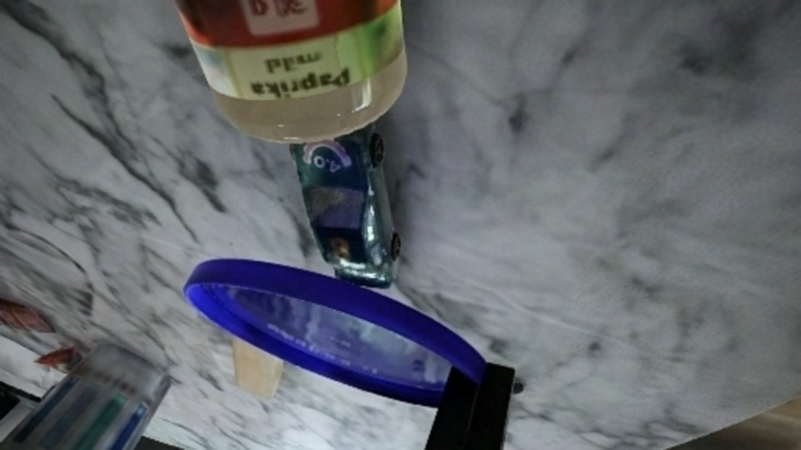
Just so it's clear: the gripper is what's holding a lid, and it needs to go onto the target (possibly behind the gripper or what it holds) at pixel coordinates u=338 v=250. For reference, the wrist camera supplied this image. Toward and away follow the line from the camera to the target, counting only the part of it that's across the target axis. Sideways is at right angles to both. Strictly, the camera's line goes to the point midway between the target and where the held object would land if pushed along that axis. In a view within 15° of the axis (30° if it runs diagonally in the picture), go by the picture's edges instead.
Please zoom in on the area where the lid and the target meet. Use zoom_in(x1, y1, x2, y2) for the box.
zoom_in(140, 30, 560, 450)
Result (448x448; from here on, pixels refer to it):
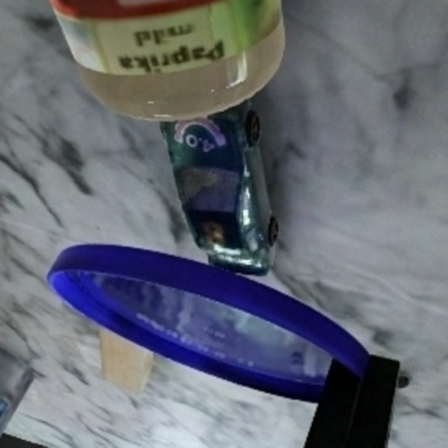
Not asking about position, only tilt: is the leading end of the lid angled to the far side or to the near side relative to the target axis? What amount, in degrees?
Near side, 13.5°
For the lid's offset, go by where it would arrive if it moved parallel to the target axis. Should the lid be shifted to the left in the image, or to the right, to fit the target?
It should be shifted to the left.
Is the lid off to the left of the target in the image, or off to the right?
It's off to the right.
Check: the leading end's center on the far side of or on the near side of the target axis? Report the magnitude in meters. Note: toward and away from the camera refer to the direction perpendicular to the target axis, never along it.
Far side, 0.0021 m
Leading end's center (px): [215, 322]
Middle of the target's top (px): [212, 234]
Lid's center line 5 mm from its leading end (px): [209, 339]
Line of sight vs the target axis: 53.4°
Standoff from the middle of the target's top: 0.0246 m
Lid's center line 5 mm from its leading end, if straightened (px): [209, 338]
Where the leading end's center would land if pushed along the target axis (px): [245, 254]
